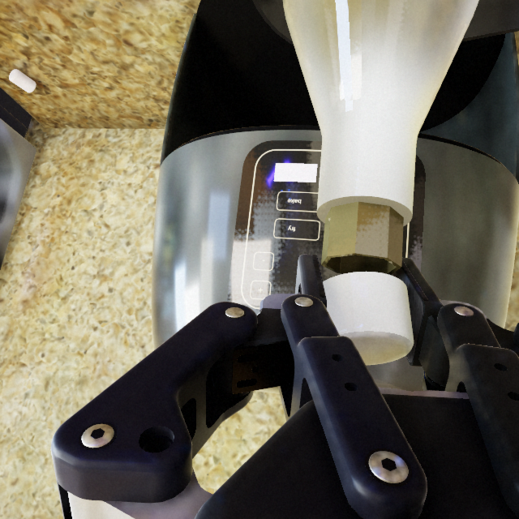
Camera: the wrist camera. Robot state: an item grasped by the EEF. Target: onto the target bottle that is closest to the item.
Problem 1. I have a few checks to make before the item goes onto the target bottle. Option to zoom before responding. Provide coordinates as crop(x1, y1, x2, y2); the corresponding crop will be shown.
crop(290, 200, 450, 360)
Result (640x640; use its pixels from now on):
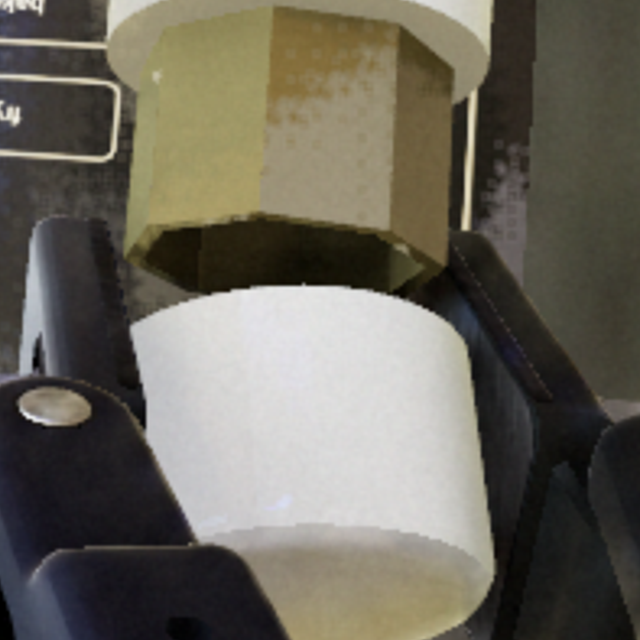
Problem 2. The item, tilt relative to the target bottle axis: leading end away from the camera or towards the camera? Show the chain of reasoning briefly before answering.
If it were straight, the item would be seen about 77° from end-on
It's seen about 63° from end-on
Its tail end leans 77 - 63 = 14° towards the camera, so its leading end points away from the camera
So: Away
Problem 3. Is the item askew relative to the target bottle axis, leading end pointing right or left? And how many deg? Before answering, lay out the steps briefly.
Leading end at (276, 377)
10 mm back along its center line: (286, 487)
If it were straight, that would be at (268, 495)
The difference has a component of 16.8 px right
At about 12.62 px/mm, that's 16.8 / 12.62 = 1.3 mm
Its tail end leans asin(1.3 / 10) = 7° that way, so its leading end points left
So: Left, 7°
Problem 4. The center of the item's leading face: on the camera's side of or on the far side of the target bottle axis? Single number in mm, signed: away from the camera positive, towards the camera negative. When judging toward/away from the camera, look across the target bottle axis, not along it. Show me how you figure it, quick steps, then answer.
Leading end at (276, 377), target bottle at (280, 262)
Gap along the axis ≈ 7.1 mm
Pushed straight on, it lands at (281, 295)
Its miss has a component of 32.6 px away from the camera
Scale that way ≈ 3.45 px/mm
Offset = 32.6 / 3.45 = 9.4 mm
So: 9.4
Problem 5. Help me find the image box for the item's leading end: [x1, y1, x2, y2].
[91, 285, 468, 454]
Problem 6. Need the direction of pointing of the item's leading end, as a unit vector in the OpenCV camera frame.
[0.04, -0.85, 0.52]
